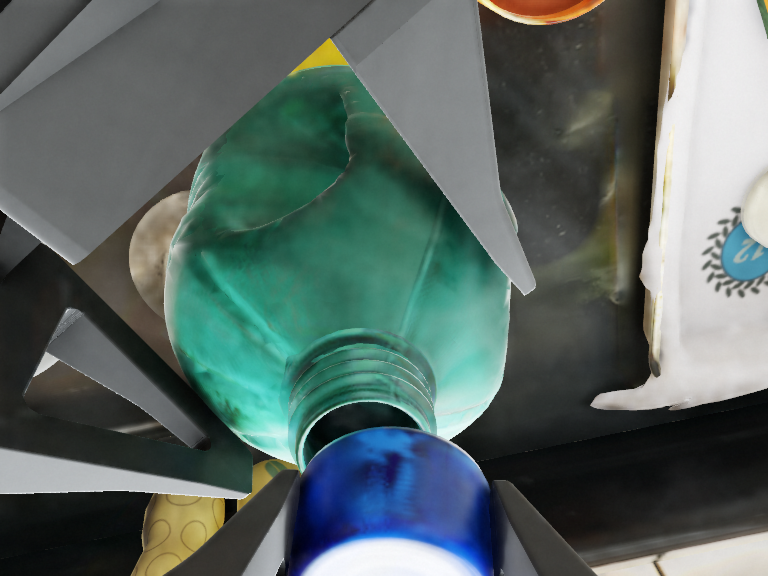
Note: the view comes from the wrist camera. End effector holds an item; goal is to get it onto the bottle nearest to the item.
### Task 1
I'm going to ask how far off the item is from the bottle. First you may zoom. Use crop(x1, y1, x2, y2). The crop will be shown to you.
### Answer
crop(200, 226, 550, 576)
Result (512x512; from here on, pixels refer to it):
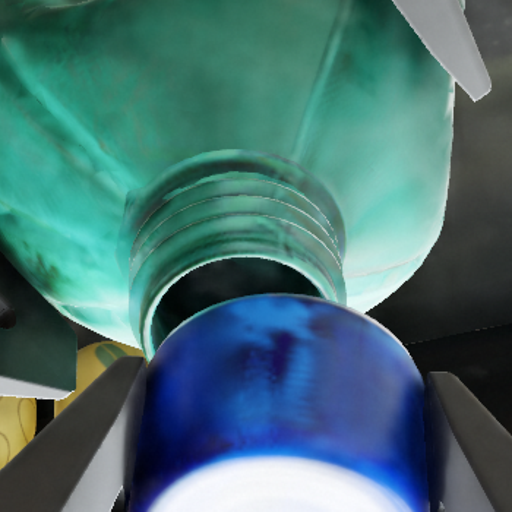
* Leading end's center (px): x=283, y=397
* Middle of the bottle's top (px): x=241, y=333
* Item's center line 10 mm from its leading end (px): x=280, y=465
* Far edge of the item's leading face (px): x=293, y=489
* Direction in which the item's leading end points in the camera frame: [0.04, -0.50, 0.87]
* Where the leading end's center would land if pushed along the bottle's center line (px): x=274, y=332
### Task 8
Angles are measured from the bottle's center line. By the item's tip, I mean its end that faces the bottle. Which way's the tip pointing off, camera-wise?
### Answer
Toward the camera.
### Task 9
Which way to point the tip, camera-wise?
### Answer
Away from the camera.
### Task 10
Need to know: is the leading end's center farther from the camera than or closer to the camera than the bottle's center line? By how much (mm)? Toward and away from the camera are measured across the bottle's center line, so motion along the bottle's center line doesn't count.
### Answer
0.6 mm farther
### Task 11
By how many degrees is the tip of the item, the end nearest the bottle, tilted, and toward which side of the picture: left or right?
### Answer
8° to the right
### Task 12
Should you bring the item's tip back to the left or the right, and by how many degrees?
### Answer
The left, 8°
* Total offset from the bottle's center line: 4.5 mm
